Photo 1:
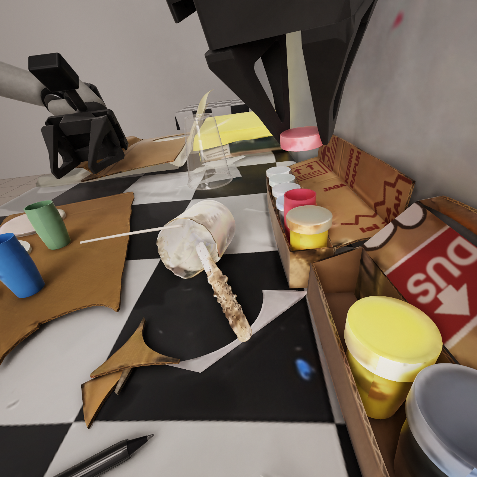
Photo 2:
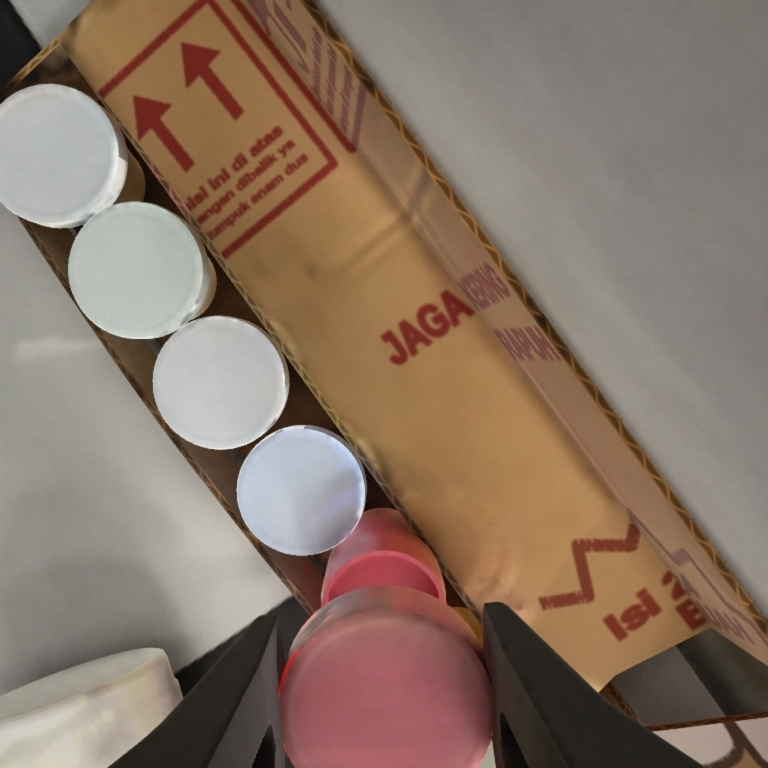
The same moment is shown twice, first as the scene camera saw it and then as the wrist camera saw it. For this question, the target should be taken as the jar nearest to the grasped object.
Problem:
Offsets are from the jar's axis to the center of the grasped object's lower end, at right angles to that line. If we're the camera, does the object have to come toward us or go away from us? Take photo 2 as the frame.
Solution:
away from us
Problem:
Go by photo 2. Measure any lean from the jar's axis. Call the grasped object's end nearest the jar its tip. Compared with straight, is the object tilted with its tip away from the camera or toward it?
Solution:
It's tilted with its tip toward the camera.
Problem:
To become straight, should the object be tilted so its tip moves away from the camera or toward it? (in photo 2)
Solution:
It should be tilted so its tip moves away from the camera.
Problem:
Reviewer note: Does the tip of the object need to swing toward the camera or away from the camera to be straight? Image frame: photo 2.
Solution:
The tip needs to swing 3° away from the camera.
